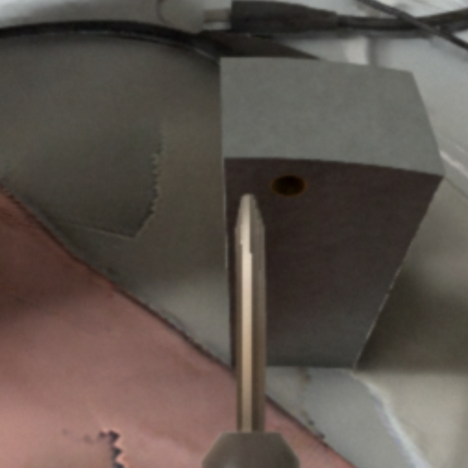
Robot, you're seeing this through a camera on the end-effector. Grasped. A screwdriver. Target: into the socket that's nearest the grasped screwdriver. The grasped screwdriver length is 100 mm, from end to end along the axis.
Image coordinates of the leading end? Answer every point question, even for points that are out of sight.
[248, 194]
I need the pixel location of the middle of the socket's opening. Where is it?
[288, 185]
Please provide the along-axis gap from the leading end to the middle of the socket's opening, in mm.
1.8 mm
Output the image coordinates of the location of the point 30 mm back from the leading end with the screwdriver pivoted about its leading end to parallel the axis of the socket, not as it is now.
[256, 368]
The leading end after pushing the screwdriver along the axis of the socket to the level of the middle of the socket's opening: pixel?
[248, 186]
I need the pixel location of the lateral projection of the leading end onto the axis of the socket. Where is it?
[289, 194]
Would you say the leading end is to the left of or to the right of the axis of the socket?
Left
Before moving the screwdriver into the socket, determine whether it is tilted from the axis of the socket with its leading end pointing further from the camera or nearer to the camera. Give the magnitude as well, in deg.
Nearer, 20.0°
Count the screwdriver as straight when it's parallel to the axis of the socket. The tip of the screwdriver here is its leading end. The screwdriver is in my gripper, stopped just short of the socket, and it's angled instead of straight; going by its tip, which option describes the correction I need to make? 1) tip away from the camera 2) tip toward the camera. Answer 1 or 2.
1
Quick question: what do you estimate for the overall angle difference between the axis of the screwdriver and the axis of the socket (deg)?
20.1°
